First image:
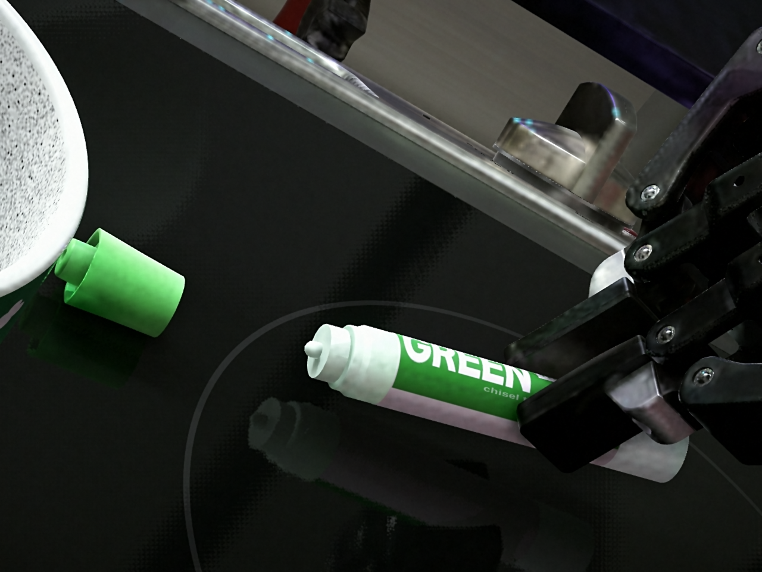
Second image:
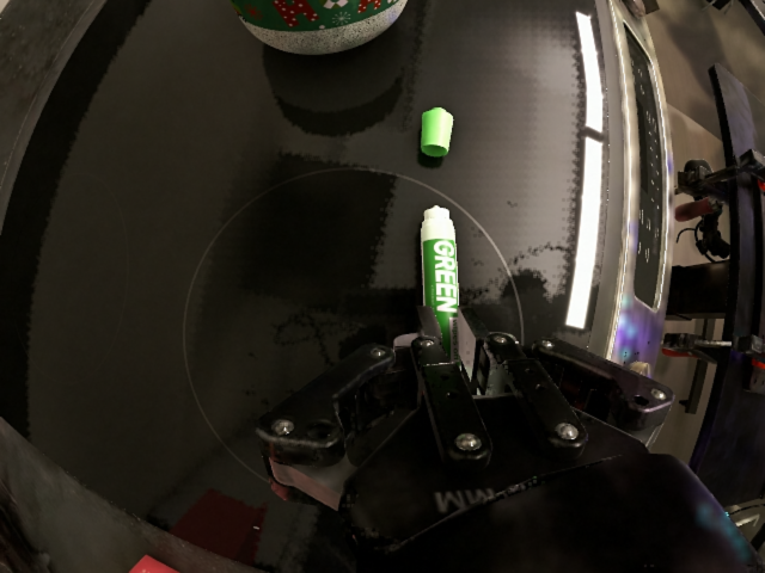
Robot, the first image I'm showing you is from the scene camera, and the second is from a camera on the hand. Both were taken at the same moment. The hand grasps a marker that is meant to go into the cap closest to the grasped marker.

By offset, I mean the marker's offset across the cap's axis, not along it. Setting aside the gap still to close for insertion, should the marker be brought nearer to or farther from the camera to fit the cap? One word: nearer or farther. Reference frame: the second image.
farther
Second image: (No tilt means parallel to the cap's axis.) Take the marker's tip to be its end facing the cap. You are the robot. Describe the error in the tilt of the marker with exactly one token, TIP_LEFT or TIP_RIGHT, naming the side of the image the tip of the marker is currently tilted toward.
TIP_LEFT
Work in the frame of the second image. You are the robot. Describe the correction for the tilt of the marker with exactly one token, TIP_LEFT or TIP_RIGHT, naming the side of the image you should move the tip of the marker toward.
TIP_RIGHT
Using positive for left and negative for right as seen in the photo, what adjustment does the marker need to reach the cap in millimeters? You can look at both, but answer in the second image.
+4.4 mm
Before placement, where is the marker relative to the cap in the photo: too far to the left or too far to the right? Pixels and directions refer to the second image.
It's too far to the right.
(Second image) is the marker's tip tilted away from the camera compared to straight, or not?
yes
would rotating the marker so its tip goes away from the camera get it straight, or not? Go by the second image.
no
